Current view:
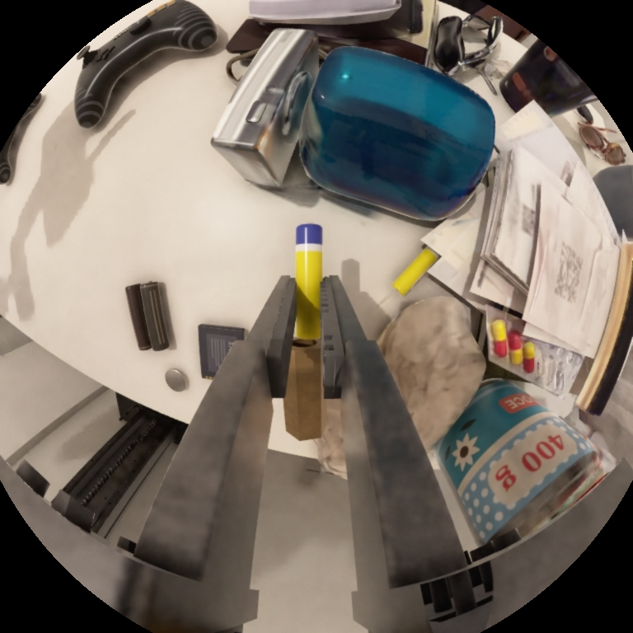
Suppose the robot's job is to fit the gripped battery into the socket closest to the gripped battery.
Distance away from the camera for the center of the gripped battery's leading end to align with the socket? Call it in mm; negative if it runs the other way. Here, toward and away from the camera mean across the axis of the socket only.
3.7
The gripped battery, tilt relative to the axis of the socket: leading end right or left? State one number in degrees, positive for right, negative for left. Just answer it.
-1
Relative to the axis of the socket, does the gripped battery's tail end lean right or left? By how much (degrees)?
1° right
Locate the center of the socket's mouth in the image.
[303, 342]
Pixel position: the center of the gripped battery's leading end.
[309, 337]
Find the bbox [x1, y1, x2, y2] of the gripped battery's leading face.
[296, 334, 322, 340]
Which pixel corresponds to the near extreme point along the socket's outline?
[303, 347]
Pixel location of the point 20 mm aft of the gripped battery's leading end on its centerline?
[309, 285]
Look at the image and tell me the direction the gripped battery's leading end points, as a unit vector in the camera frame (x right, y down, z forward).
[0.00, 0.99, 0.15]
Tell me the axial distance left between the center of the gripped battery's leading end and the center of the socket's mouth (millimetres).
3.4
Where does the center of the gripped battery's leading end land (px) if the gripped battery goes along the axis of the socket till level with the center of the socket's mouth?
[309, 345]
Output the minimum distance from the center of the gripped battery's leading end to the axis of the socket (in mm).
4.4
